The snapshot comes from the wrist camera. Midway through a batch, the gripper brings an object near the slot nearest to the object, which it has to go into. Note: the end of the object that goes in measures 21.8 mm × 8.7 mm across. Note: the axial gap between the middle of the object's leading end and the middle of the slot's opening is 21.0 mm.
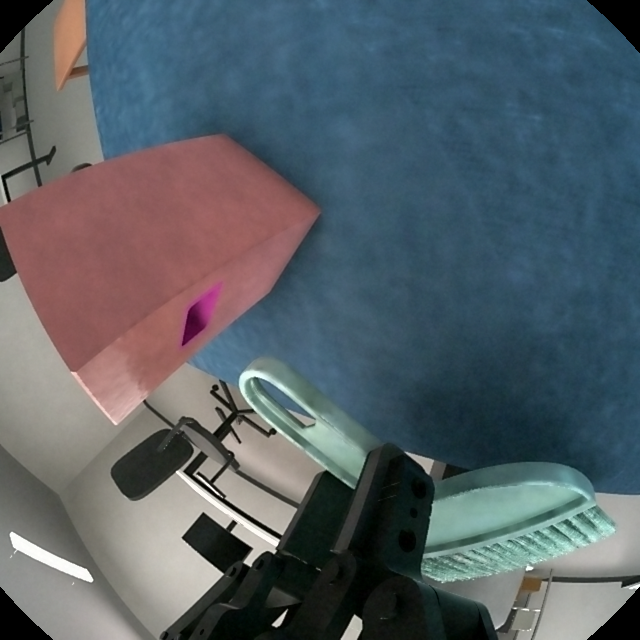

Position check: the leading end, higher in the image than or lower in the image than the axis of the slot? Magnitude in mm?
lower, 0.1 mm
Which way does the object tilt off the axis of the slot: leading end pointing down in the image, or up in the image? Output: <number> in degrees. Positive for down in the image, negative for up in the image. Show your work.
Leading end at (246, 367)
50 mm back along its center line: (359, 459)
If it were straight, that would be at (357, 462)
The difference has a component of 3.3 px up in the image
At about 2.84 px/mm, that's 3.3 / 2.84 = 1.2 mm
Its tail end leans asin(1.2 / 50) = 1° that way, so its leading end points down in the image
So: 1
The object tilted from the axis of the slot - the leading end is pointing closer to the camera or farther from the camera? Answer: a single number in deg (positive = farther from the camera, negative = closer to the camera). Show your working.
If it were straight, the object would be seen about 87° from end-on
It's seen about 87° from end-on
Its tail end leans 87 - 87 = 0°
So: 0
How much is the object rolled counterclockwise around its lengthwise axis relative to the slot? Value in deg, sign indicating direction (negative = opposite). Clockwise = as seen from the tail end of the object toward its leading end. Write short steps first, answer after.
Across its leading end, its midline runs from (239, 374) to (253, 360)
Matched to the slot, that would run from (239, 376) to (254, 359)
So it's rolled about 12° clockwise
So: -12
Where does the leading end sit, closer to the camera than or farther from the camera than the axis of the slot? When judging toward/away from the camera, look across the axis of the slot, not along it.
farther
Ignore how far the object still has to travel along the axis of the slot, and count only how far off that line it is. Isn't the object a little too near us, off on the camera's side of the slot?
No
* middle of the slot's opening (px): (198, 319)
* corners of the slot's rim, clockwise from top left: (188, 307), (220, 285), (205, 327), (181, 347)
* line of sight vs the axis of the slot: 73 deg
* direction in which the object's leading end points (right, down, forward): [-0.75, -0.66, -0.02]
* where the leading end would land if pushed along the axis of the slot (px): (201, 323)
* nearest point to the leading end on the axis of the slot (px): (246, 366)
